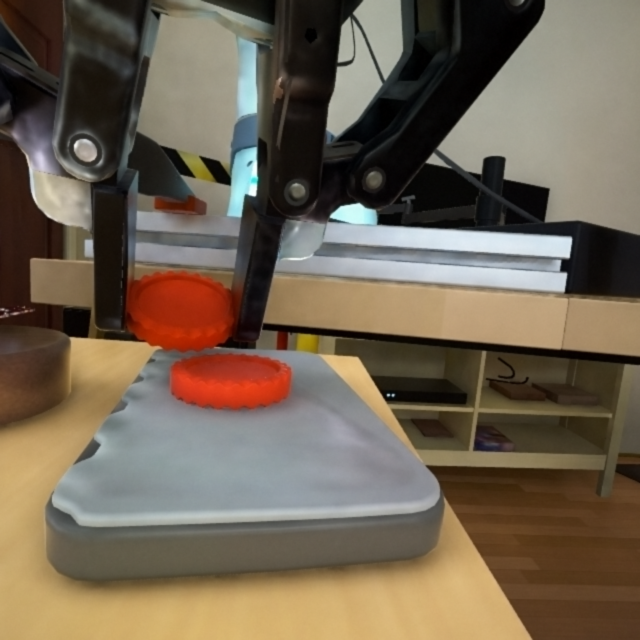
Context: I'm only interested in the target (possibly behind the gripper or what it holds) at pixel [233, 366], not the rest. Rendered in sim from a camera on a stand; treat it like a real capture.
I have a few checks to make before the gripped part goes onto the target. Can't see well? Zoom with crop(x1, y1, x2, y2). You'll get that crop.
crop(40, 170, 370, 500)
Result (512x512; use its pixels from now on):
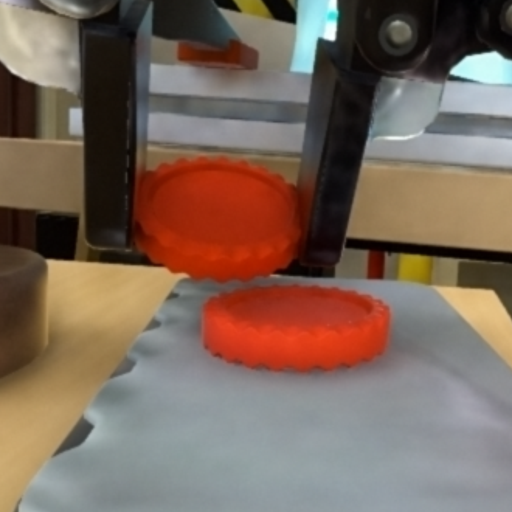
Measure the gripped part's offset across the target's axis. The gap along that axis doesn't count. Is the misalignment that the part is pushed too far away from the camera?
Yes
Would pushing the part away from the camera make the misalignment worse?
Yes
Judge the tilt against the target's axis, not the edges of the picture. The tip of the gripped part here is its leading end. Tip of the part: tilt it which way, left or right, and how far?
5.1° to the right
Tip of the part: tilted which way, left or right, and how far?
5.1° to the left
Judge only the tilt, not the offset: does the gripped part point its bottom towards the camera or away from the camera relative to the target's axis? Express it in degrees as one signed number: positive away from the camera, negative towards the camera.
28.9
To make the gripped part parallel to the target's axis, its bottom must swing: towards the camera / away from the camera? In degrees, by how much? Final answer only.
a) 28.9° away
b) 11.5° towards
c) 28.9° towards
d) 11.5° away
c
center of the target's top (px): (300, 304)
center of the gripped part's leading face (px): (220, 227)
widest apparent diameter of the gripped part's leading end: 177 px
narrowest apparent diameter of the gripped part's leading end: 102 px
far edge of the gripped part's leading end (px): (230, 182)
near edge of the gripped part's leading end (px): (209, 283)
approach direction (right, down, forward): [-0.08, 0.99, 0.13]
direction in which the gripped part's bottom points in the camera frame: [-0.28, 0.78, 0.55]
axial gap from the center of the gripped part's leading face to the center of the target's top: 10 mm
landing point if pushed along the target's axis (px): (219, 281)
